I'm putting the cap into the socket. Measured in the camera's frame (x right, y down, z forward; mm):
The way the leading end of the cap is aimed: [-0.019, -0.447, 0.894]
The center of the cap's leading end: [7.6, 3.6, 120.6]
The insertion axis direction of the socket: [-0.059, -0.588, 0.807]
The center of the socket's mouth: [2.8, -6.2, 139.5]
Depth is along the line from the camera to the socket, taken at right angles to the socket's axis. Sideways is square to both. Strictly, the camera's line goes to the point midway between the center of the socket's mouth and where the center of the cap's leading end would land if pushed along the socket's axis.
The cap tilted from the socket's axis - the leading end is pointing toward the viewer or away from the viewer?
away
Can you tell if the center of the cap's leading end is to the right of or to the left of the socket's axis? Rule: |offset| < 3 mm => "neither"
right
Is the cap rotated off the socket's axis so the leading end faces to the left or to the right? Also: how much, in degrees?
1° right
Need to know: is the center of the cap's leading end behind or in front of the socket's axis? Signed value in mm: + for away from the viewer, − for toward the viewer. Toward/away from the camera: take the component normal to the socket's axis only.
-3
